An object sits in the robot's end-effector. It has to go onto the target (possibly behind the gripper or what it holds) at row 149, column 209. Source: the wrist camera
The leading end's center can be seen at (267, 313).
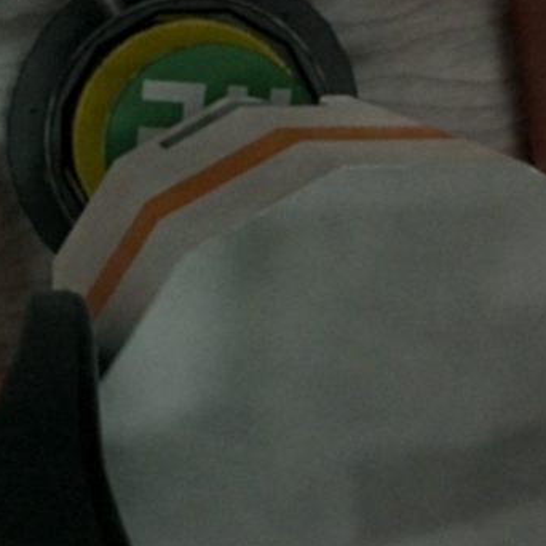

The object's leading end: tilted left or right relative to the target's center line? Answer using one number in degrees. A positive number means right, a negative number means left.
-4
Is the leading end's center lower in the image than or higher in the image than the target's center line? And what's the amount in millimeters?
21.9 mm lower
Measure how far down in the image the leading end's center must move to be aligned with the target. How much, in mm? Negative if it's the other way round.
-21.9
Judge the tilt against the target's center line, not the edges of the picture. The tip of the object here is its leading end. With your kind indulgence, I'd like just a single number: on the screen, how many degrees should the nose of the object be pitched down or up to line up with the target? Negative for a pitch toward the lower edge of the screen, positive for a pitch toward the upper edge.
-6°
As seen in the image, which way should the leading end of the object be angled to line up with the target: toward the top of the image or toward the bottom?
bottom
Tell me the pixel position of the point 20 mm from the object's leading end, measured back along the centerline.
(310, 364)
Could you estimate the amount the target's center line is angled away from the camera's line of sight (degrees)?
10
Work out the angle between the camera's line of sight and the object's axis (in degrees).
24
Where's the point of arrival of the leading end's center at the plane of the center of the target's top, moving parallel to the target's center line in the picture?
(243, 285)
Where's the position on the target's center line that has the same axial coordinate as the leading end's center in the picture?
(230, 160)
